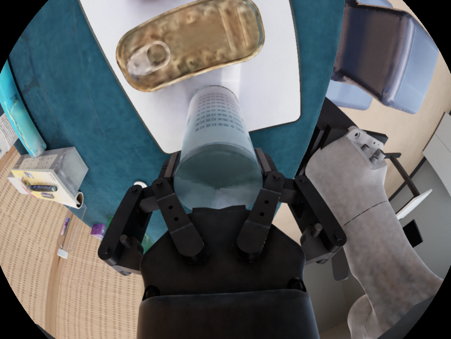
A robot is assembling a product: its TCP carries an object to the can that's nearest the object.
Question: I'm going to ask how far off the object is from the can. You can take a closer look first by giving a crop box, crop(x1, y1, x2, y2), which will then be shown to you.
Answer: crop(140, 70, 310, 240)
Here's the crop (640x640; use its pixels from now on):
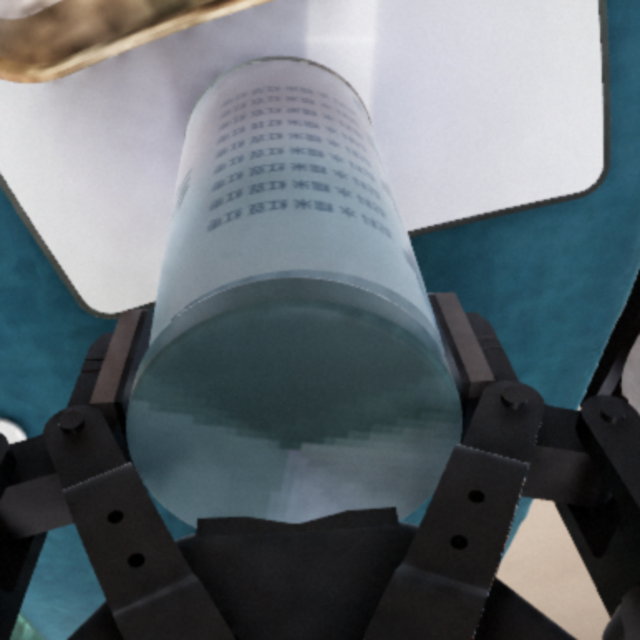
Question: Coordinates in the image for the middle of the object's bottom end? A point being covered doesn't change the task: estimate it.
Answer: (293, 417)
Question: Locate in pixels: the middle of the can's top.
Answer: (297, 389)
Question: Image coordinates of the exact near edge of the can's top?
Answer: (290, 269)
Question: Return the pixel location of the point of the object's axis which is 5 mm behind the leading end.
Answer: (294, 434)
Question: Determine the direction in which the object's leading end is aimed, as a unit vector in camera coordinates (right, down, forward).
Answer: [-0.06, -0.61, 0.79]
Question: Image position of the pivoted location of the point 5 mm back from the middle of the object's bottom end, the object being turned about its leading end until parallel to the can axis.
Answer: (294, 437)
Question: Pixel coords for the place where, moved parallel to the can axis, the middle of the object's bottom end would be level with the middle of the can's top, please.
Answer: (291, 388)
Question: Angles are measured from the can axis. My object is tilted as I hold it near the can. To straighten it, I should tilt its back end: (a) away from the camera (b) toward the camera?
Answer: a
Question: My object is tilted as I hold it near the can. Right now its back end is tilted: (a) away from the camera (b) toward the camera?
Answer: b
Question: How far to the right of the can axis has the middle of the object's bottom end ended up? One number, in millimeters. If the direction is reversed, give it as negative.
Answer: -1
